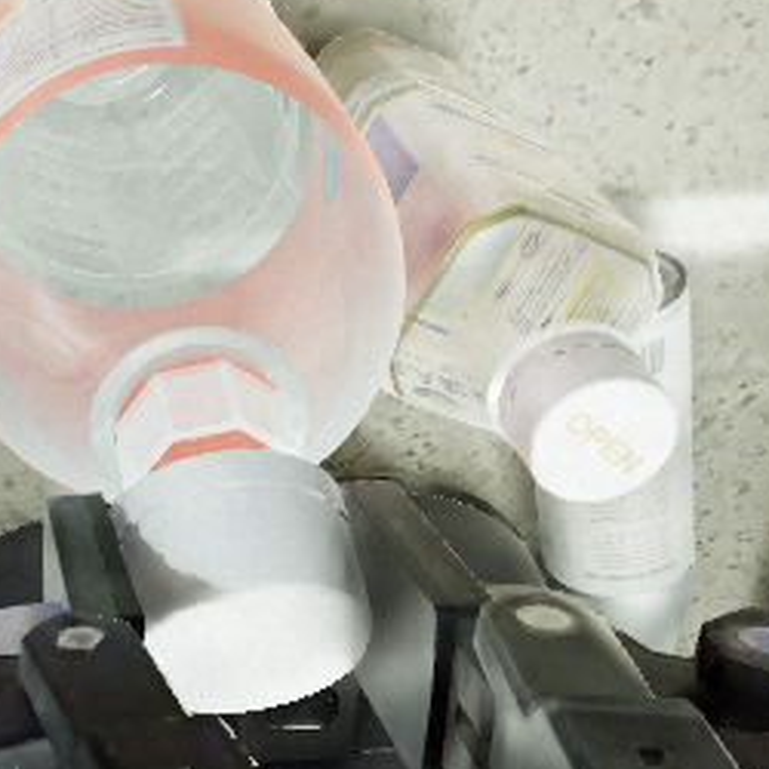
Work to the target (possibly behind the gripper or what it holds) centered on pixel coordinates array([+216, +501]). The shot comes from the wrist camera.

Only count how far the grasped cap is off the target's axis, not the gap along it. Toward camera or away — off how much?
2.9 mm toward the camera.

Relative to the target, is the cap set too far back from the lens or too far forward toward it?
Too far forward toward the lens, 2.9 mm.

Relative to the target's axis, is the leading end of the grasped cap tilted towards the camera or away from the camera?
Towards

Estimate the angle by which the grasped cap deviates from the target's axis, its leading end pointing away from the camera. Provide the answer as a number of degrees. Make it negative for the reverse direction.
-21

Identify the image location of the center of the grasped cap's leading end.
[219, 522]

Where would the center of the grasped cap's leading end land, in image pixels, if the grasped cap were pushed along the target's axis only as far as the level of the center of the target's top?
[210, 484]

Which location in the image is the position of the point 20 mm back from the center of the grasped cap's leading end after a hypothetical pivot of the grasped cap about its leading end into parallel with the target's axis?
[242, 618]
